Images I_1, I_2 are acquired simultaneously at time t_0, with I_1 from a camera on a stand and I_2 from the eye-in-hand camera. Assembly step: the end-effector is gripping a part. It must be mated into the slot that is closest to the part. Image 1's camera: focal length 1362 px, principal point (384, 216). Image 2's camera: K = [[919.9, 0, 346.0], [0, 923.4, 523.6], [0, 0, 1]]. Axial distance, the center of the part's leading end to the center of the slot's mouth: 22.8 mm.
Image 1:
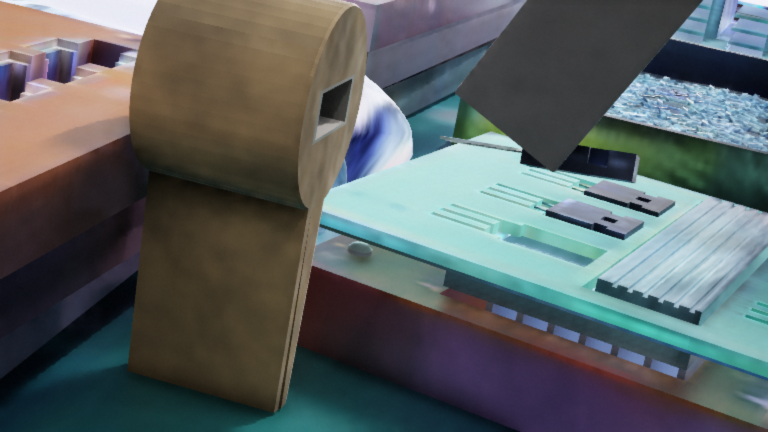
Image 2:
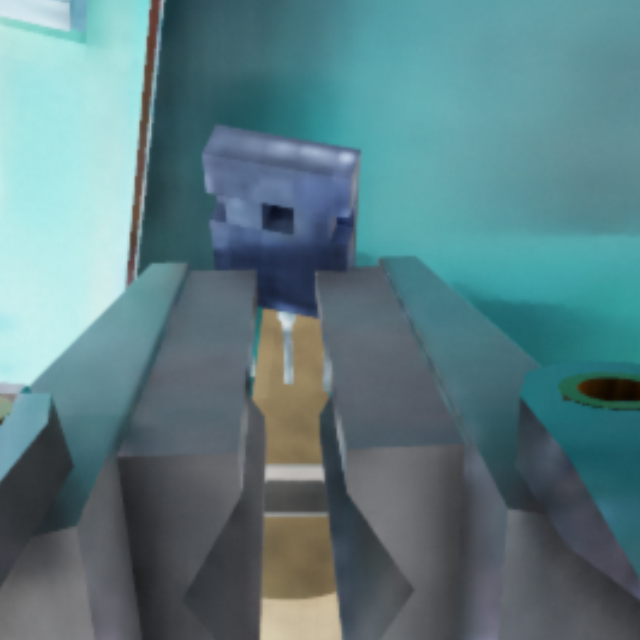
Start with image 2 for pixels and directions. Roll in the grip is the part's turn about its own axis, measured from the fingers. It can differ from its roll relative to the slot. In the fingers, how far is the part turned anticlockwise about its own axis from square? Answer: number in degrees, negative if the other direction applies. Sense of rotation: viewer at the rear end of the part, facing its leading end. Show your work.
Across its leading end, its midline runs from (247, 374) to (330, 390)
Square in the fingers, that would run from (245, 383) to (332, 381)
So it's rolled about 16° clockwise
=> -16
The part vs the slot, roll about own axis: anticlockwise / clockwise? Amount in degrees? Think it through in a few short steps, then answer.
Across its leading end, its midline runs from (247, 374) to (330, 390)
Matched to the slot, that would run from (245, 382) to (332, 382)
So it's rolled about 14° clockwise
=> clockwise, 14°
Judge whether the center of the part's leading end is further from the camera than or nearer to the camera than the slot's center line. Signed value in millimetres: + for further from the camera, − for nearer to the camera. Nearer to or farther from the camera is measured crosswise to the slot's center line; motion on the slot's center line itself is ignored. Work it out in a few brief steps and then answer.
Image 2: leading end at (288, 382), slot at (289, 489)
Image 1: leading end at (445, 138), slot at (334, 108)
Let g be the gap along the axis, d the offset away from image 2's camera, and s the offset to the right in image 2
s ≈ 0.3 mm
In image 2 it looks 14.7 mm out along the axis: 0.62 g + 0.79 d = 14.7
In image 1 it looks 22.1 mm out along the axis: 0.97 g + 0.06 d - 0.24 s = 22.1
Solving: g = 22.8 mm, d = 0.7 mm
=> +0.7
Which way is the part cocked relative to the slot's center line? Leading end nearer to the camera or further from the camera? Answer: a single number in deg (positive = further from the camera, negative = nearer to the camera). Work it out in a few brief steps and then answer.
If it were straight, the part would be seen about 45° from end-on
It's seen about 40° from end-on
Its rear end leans 45 - 40 = 5° nearer to the camera, so its leading end points further from the camera
=> +5
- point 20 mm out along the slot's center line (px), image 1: (432, 131)
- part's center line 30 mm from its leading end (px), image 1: (601, 163)
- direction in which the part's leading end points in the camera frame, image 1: [-0.96, -0.16, 0.22]
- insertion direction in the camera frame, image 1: [-0.95, -0.24, 0.20]
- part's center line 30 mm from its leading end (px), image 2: (283, 203)
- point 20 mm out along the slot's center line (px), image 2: (287, 401)
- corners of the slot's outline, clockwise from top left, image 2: (227, 467), (351, 467), (353, 512), (224, 513)
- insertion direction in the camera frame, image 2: [-0.03, 0.59, 0.81]
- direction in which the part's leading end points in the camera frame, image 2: [-0.03, 0.53, 0.85]
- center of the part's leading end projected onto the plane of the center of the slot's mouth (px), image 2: (291, 485)
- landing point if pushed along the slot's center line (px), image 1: (333, 112)
